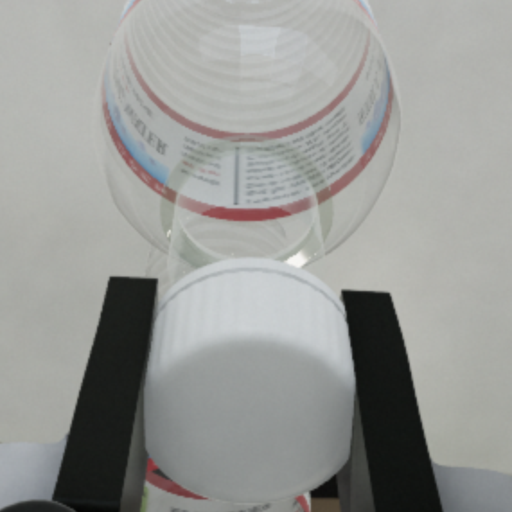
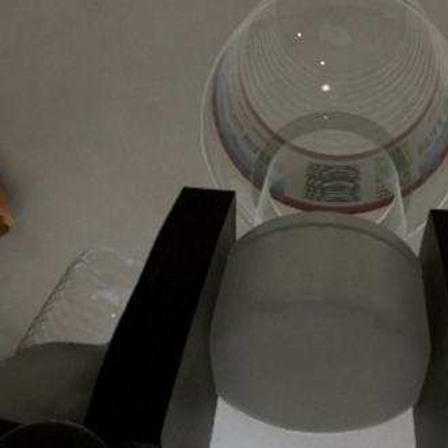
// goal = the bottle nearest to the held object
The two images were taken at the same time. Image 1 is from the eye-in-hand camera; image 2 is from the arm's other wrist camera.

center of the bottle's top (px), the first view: (246, 214)
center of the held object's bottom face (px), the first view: (250, 344)
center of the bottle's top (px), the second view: (331, 190)
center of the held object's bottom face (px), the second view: (321, 293)
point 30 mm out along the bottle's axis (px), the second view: (326, 295)
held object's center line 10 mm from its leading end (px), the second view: (318, 348)
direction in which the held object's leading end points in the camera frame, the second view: [0.05, -0.48, 0.88]
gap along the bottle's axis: 2.98 cm
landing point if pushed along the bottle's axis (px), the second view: (328, 190)
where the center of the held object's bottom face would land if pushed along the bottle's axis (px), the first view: (250, 215)

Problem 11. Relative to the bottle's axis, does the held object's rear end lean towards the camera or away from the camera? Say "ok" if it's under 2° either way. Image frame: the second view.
away

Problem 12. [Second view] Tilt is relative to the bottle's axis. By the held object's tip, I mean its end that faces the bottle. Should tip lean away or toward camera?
away

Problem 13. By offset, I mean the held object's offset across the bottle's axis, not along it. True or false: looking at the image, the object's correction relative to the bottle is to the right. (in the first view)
False
